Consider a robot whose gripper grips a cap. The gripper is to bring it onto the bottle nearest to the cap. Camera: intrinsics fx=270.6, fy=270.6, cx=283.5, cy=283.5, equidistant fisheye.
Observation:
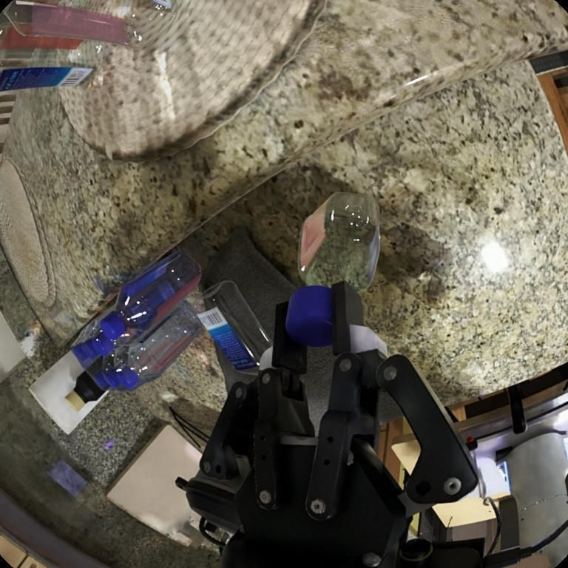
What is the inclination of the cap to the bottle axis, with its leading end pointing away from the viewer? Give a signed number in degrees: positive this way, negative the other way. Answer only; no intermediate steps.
-17
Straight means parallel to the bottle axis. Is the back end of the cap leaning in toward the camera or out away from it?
away
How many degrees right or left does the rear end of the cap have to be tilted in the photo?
13° left.
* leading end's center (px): (318, 304)
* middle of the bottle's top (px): (326, 283)
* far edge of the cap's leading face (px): (310, 319)
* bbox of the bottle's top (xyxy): [306, 263, 347, 301]
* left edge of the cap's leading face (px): (290, 297)
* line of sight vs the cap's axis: 52°
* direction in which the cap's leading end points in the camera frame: [0.17, -0.73, 0.66]
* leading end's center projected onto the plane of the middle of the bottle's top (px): (325, 286)
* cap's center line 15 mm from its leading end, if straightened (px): (311, 319)
